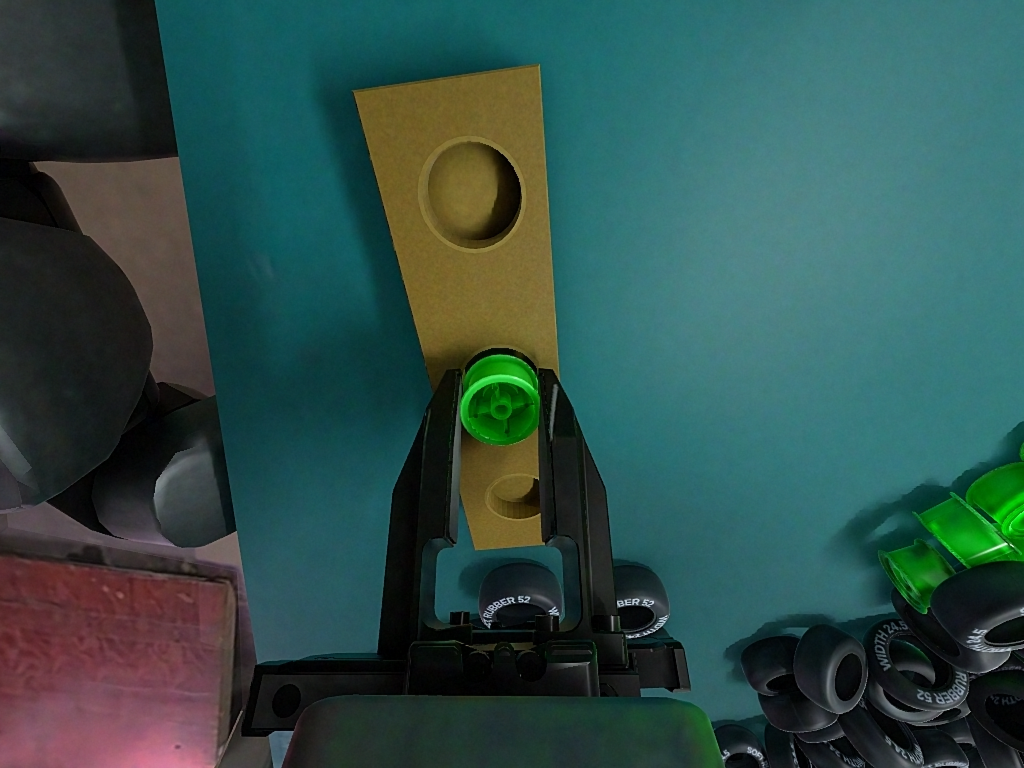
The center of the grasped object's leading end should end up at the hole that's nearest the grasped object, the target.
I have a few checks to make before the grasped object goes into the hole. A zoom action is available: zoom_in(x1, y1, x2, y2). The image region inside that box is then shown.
zoom_in(440, 310, 570, 440)
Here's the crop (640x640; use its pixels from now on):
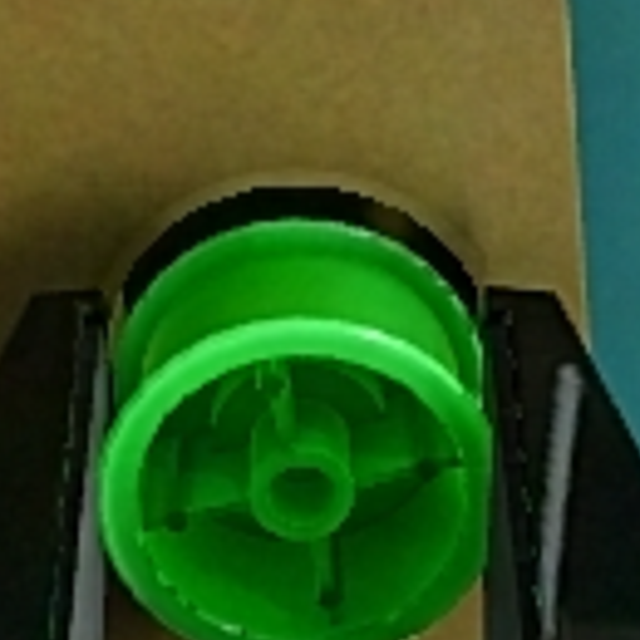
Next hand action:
Tilt the grasped object's back end 5° to the far side, pivoting on its leading end. Shift the grasped object 1.9 mm to the near side. Then guide it straight in.
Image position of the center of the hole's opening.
(299, 353)
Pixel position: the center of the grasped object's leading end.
(299, 385)
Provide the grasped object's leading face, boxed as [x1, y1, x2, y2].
[114, 217, 483, 540]
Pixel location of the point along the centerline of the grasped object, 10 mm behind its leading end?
(300, 456)
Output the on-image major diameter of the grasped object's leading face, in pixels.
369
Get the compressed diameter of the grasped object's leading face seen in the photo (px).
323
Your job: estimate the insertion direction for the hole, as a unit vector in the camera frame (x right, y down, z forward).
[-0.01, -0.55, 0.84]
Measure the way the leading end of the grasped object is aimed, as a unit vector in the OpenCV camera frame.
[-0.03, -0.47, 0.88]
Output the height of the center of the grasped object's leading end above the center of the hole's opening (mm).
1.4
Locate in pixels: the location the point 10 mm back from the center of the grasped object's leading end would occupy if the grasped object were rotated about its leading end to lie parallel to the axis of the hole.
(297, 468)
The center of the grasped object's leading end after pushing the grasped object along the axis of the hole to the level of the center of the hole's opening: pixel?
(299, 375)
